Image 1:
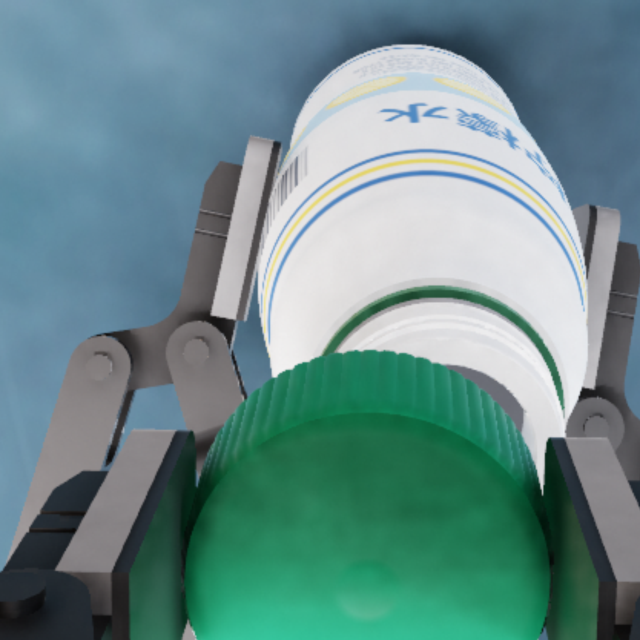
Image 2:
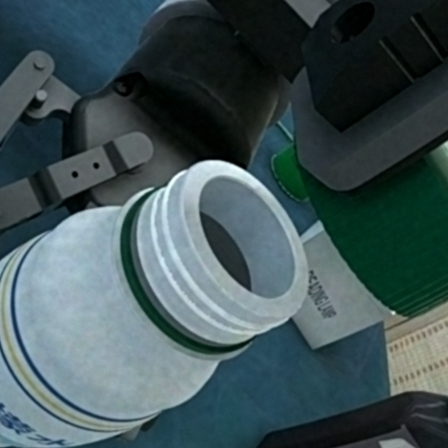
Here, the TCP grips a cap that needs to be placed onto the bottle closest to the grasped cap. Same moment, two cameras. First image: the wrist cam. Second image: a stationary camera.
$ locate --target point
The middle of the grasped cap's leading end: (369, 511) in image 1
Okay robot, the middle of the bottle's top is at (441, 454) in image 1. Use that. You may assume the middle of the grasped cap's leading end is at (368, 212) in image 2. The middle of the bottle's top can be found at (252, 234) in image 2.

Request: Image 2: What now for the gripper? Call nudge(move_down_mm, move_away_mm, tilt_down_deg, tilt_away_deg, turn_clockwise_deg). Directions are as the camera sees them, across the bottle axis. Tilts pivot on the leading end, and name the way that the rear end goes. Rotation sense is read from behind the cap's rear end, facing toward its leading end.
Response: nudge(-7.9, -6.0, 0, 0, 0)
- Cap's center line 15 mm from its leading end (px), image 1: (367, 577)
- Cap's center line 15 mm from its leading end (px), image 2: (437, 167)
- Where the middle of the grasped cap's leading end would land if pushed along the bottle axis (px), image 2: (287, 260)
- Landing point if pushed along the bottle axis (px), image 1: (370, 441)
